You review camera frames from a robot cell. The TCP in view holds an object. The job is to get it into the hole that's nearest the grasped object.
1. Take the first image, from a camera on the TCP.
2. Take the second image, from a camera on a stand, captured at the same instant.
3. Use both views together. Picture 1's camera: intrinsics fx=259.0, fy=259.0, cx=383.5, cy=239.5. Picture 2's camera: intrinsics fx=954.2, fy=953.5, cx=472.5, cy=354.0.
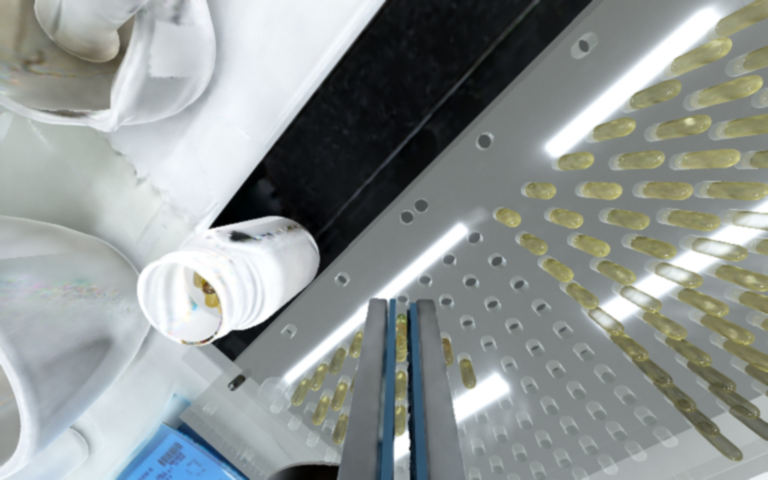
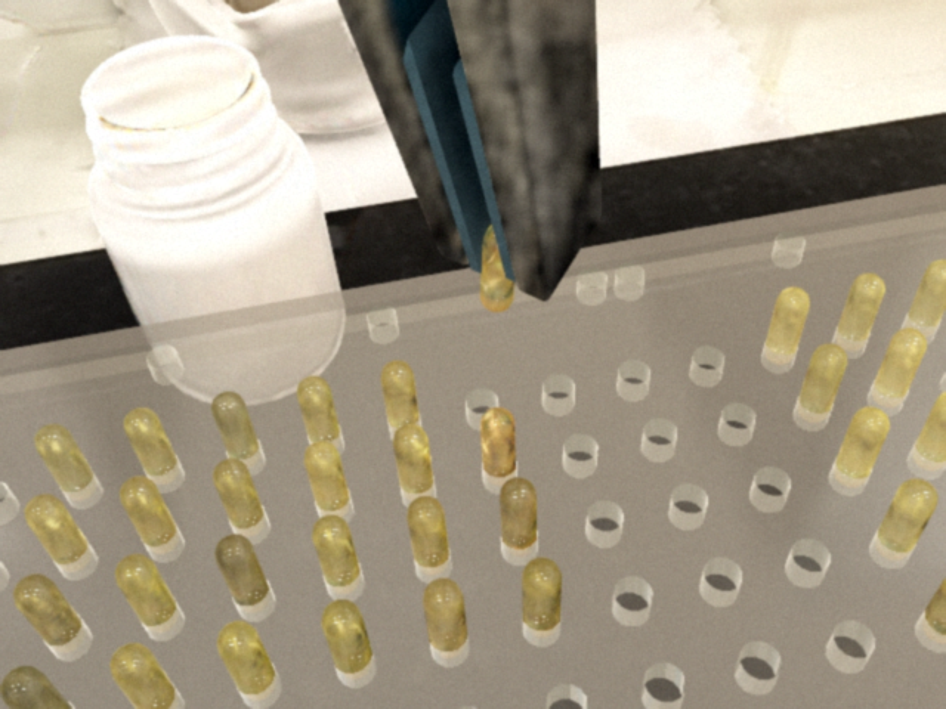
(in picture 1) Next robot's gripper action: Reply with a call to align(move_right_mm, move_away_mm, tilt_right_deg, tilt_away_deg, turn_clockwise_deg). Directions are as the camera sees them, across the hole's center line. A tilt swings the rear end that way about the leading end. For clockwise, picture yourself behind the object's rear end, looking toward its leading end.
align(-0.8, 4.5, -5, 0, 0)
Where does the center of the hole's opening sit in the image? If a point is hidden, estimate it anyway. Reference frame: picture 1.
[402, 301]
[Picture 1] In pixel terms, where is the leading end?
[401, 317]
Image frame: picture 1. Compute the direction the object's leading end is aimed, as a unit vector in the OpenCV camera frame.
[0.06, -0.24, 0.97]
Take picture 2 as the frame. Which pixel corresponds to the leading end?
[496, 307]
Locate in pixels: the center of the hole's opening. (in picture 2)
[481, 400]
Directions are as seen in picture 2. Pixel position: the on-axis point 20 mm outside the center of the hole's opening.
[477, 328]
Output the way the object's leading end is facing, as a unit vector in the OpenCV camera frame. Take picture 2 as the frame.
[-0.01, 0.64, 0.77]
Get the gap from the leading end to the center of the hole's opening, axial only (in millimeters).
22 mm
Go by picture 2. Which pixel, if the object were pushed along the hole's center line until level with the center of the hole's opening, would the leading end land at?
[499, 389]
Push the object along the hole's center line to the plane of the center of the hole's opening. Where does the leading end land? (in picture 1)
[405, 293]
